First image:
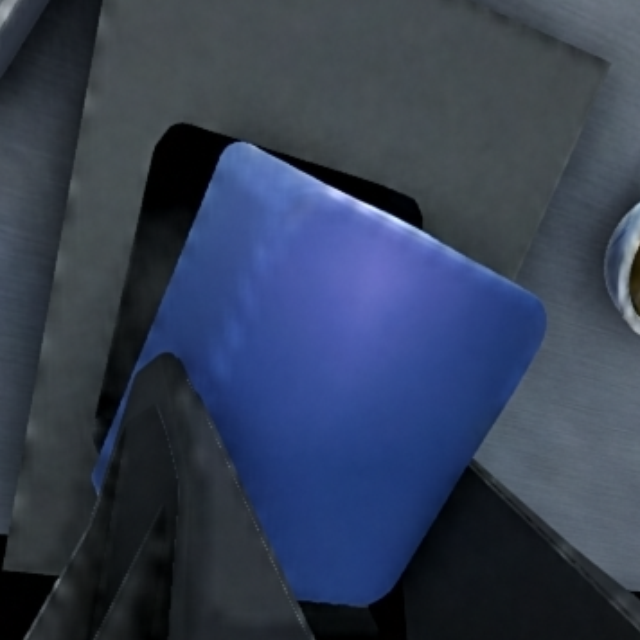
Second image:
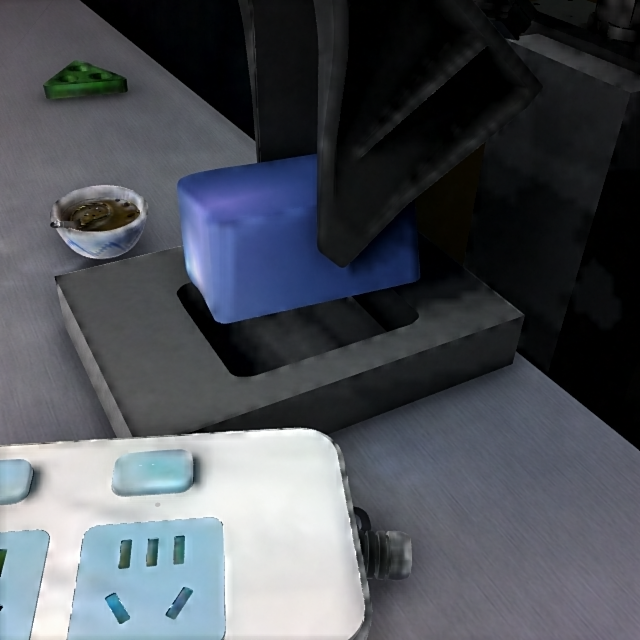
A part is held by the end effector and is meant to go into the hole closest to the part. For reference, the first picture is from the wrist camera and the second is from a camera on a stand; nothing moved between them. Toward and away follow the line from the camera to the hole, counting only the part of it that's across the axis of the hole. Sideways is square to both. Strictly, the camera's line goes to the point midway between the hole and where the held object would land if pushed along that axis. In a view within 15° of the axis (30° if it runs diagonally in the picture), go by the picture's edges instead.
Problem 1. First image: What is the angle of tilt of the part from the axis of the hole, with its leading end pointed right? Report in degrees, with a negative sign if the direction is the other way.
-8
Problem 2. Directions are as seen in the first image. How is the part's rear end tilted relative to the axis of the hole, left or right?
right
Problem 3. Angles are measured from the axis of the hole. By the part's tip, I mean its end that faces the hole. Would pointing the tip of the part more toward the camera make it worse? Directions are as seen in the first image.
Yes
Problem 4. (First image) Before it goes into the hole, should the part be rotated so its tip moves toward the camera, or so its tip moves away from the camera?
It should be rotated so its tip moves away from the camera.
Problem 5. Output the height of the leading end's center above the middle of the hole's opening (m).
0.0110
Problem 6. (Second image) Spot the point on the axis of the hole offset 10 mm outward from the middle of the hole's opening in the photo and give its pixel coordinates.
(296, 281)
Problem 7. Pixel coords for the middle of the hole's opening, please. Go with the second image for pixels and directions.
(295, 303)
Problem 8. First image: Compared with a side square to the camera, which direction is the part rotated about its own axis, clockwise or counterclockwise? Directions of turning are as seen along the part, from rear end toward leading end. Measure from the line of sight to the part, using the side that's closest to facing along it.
counterclockwise
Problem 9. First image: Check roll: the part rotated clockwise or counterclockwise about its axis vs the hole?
clockwise
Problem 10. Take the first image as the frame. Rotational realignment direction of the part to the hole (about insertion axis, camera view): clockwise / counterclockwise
counterclockwise
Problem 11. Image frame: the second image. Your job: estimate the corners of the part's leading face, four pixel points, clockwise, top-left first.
(182, 266), (360, 231), (424, 281), (216, 328)
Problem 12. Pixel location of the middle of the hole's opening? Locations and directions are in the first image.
(254, 333)
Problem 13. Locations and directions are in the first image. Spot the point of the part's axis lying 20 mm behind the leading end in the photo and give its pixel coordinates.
(312, 404)
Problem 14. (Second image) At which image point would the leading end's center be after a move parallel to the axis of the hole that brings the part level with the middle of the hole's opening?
(297, 298)
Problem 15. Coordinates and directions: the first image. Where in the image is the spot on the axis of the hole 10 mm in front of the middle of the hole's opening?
(262, 349)
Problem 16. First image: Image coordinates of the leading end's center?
(272, 362)
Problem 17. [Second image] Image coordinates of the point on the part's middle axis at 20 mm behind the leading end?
(293, 222)
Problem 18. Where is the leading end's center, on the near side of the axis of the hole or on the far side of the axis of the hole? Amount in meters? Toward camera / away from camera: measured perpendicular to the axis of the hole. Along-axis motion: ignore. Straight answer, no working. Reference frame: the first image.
0.0032 m to the far side
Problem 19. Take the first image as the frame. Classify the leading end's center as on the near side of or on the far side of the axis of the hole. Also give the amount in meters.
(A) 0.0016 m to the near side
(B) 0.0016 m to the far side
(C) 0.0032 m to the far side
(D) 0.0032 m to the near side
C
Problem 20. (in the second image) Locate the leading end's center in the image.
(297, 273)
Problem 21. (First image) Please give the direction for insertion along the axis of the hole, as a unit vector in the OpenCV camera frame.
[-0.21, -0.45, 0.87]
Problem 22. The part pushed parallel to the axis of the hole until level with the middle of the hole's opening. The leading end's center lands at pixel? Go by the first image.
(262, 343)
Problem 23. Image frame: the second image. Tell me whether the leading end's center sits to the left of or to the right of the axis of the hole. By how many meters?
0.0005 m right
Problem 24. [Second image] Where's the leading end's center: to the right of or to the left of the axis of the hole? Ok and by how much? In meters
0.0005 m right
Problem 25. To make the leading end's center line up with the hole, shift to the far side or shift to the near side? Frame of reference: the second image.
near side
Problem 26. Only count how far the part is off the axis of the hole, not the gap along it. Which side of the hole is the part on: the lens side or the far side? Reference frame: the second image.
the far side
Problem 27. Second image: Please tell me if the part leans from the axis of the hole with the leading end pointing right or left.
right
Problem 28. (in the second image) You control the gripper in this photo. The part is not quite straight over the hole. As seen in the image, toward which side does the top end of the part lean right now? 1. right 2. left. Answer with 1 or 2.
2
